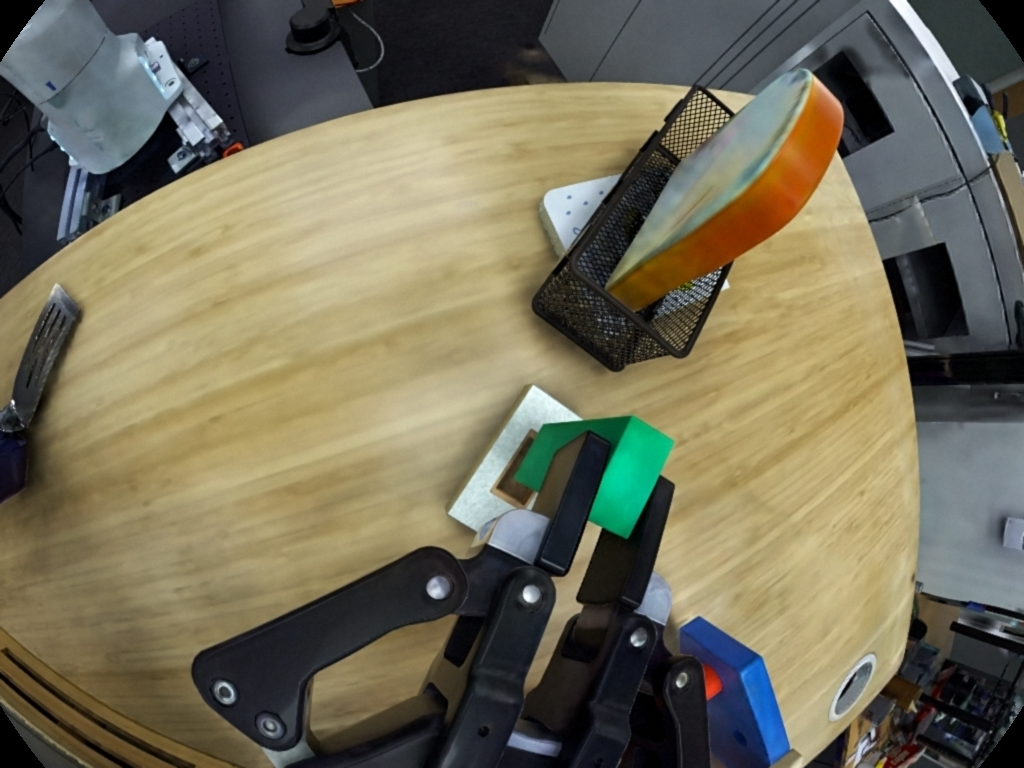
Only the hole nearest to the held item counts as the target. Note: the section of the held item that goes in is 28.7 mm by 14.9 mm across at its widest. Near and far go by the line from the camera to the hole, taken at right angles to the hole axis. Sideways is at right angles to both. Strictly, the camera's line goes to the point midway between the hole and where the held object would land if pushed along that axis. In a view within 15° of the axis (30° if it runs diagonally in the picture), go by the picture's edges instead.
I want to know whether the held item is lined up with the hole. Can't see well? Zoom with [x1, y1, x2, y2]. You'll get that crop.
[450, 330, 670, 550]
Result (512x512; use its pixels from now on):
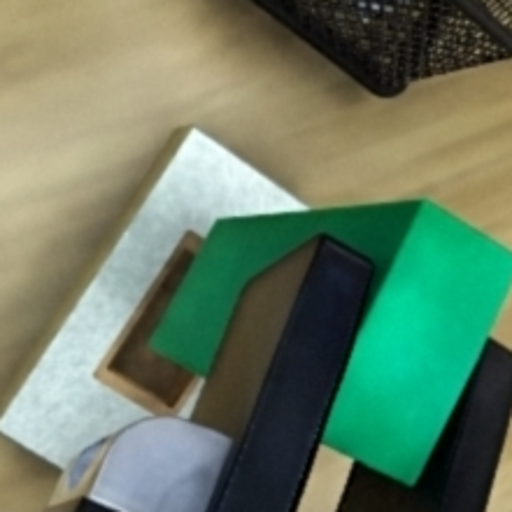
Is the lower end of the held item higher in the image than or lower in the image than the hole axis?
higher
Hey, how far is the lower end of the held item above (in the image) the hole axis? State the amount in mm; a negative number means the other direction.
8.4
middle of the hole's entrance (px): (179,327)
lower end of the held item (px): (214,298)
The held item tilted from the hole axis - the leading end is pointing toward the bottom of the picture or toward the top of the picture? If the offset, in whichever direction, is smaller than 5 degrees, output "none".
none
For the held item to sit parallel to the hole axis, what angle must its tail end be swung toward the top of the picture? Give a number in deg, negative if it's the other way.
-3
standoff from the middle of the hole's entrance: 13.1 mm
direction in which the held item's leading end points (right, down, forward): [-0.19, 0.12, 0.98]
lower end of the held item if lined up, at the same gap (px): (195,337)
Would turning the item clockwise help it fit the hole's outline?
Yes.
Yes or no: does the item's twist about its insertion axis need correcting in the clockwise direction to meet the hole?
Yes
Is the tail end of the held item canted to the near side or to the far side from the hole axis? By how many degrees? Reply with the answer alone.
near side, 3 degrees
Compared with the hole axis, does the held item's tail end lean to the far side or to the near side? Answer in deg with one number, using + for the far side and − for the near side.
-3
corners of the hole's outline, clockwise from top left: (187,243), (252,287), (172,409), (105,368)
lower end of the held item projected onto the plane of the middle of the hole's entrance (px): (197,291)
